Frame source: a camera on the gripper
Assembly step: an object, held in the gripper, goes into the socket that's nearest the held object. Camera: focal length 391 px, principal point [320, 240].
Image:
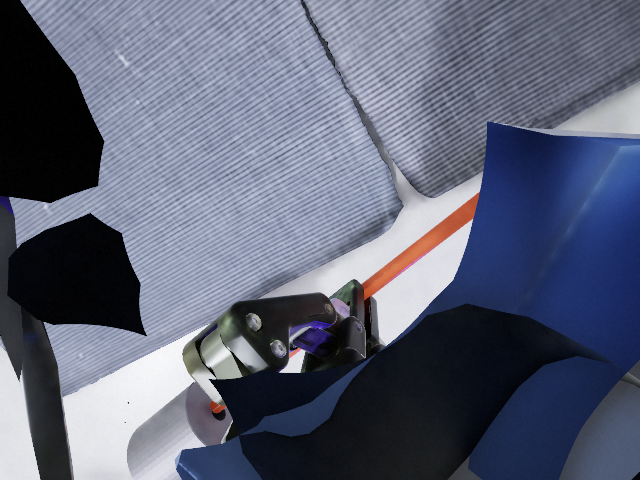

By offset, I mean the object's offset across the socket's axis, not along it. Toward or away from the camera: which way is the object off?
Toward the camera
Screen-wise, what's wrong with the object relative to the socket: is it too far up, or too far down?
It's too far up on the screen.
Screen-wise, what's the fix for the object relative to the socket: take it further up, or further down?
Take it further down on the screen.
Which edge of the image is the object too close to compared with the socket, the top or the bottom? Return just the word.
top
